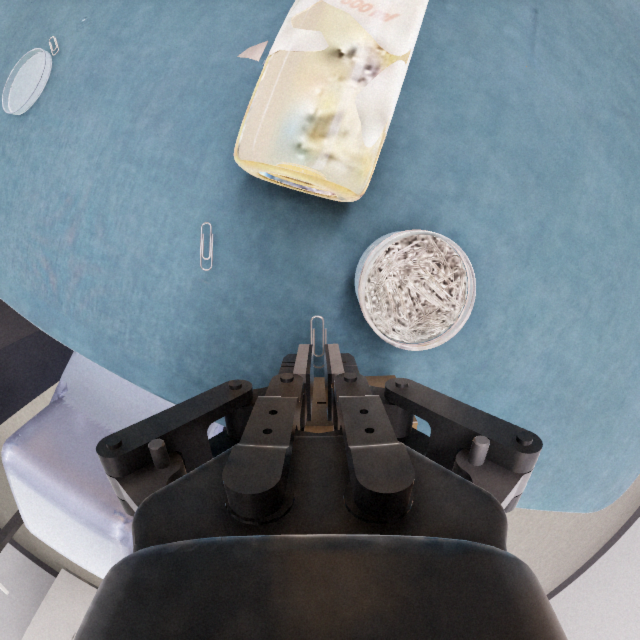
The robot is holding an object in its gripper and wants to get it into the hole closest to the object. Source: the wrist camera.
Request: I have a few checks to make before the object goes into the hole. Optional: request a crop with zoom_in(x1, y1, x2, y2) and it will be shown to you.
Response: zoom_in(260, 300, 410, 450)
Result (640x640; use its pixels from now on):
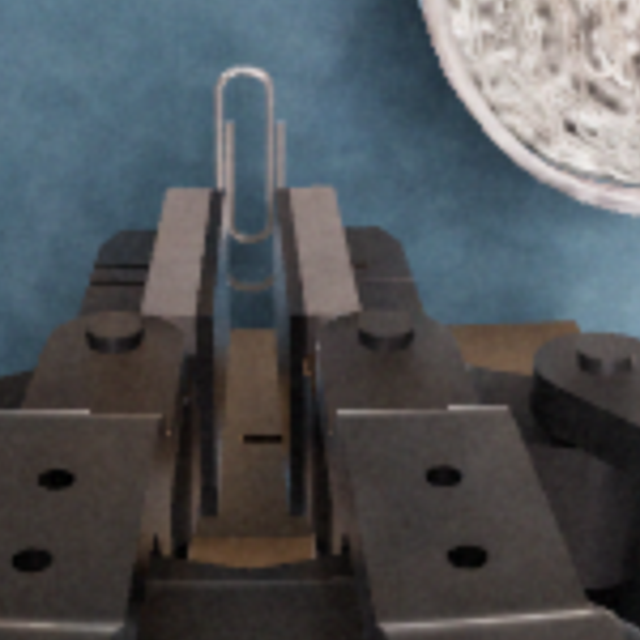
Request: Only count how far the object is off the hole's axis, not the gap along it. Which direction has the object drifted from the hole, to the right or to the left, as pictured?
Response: It has drifted to the left.
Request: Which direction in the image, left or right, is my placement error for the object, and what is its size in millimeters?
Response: Left, 2.5 mm
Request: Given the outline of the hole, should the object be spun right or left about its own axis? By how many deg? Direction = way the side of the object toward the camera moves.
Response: Can't tell exactly from this view: somewhere between 6.0° left and 25.0° right. A closer look or another angle would help.
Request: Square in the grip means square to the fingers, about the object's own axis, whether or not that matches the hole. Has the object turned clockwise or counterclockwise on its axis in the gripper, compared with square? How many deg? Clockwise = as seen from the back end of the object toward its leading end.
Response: Unclear from this view: probably between 23.0° clockwise and 8.0° counterclockwise. I'd look again from closer, or from another side.
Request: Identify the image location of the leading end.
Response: (251, 290)
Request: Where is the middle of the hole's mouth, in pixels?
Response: (274, 438)
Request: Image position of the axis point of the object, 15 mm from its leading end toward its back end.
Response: (250, 176)
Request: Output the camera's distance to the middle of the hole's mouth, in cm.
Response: 17.2 cm
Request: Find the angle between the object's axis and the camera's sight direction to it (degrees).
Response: 60.9
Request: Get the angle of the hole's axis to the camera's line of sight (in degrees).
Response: 58.8
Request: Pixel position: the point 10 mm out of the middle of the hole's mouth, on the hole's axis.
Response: (273, 369)
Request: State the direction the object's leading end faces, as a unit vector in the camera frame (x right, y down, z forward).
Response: [0.01, 0.94, 0.35]
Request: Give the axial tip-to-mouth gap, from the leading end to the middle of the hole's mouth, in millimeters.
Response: 20.4
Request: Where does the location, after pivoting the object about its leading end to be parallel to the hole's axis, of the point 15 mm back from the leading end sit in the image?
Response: (249, 173)
